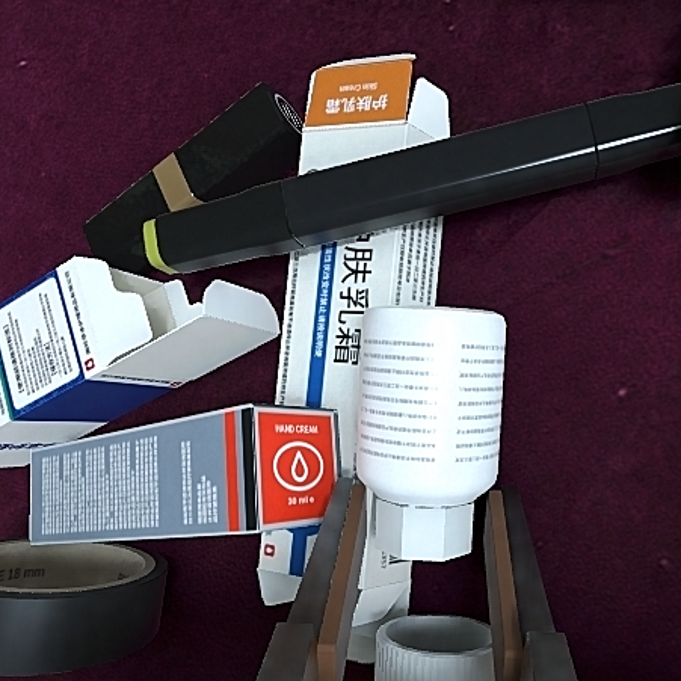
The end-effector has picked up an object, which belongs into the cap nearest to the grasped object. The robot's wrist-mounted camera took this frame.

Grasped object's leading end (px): [423, 544]
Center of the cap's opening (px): [440, 632]
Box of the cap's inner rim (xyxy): [385, 616, 494, 652]
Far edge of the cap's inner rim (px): [440, 615]
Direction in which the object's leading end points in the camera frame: [-0.05, 1.00, 0.07]
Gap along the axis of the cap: 19.7 mm
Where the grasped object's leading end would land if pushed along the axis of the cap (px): [419, 628]
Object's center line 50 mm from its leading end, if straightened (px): [433, 335]
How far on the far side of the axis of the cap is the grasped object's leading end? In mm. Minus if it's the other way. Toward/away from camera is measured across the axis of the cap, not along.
2.0
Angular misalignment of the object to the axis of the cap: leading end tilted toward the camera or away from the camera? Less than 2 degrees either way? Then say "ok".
Away
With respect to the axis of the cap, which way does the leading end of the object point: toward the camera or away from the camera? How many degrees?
Away, 7 degrees
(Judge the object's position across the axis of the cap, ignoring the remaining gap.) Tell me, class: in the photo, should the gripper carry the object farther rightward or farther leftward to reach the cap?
It should carry it farther rightward.
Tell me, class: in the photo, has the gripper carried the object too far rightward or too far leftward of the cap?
It has carried it too far leftward.
